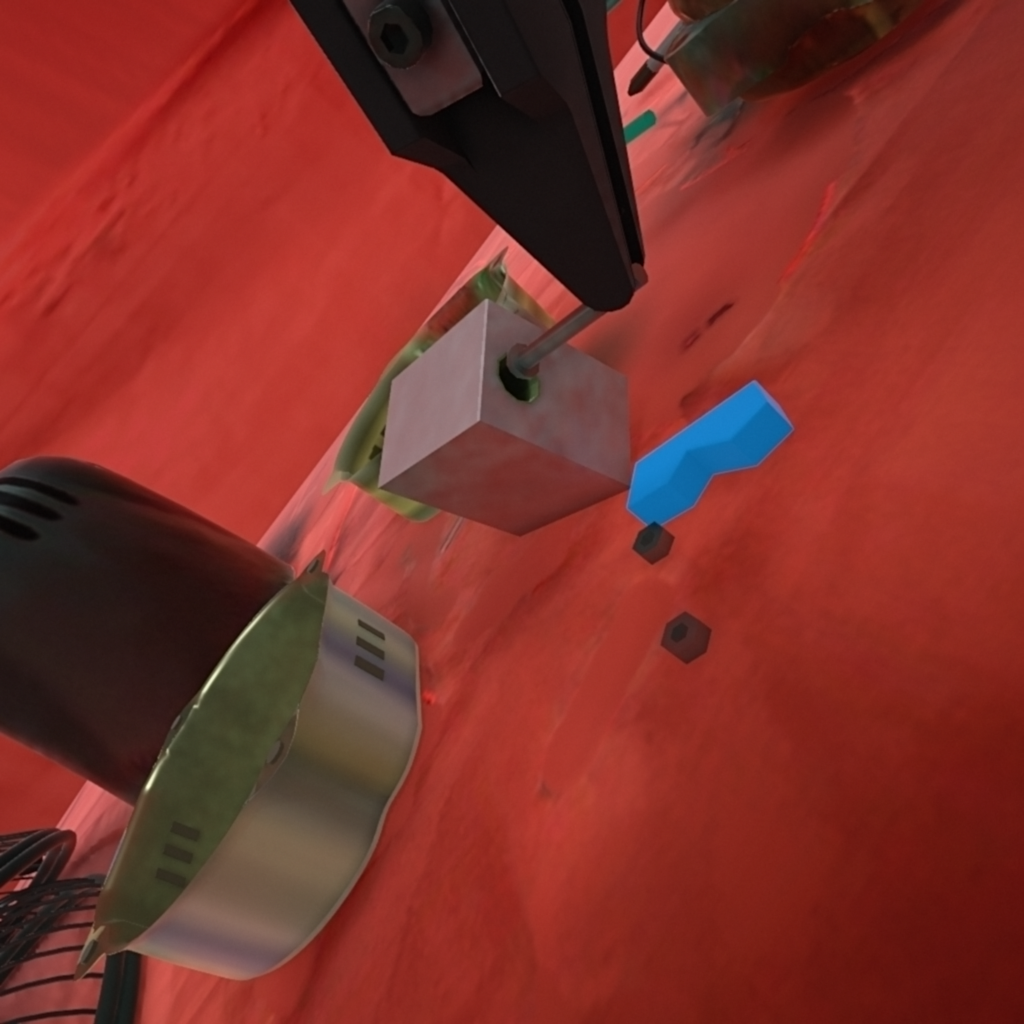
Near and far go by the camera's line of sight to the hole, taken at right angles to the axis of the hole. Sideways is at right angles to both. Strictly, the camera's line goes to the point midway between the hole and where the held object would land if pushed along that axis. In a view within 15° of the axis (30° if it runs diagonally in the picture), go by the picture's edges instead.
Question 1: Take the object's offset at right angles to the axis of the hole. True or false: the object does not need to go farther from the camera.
False
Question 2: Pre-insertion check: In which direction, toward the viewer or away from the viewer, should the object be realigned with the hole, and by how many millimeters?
Away from the viewer, 1.5 mm
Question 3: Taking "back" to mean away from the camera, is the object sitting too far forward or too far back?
too far forward
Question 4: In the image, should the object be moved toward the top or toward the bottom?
Bottom
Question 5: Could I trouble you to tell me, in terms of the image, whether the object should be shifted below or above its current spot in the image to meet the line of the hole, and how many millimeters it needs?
Below, 1.9 mm
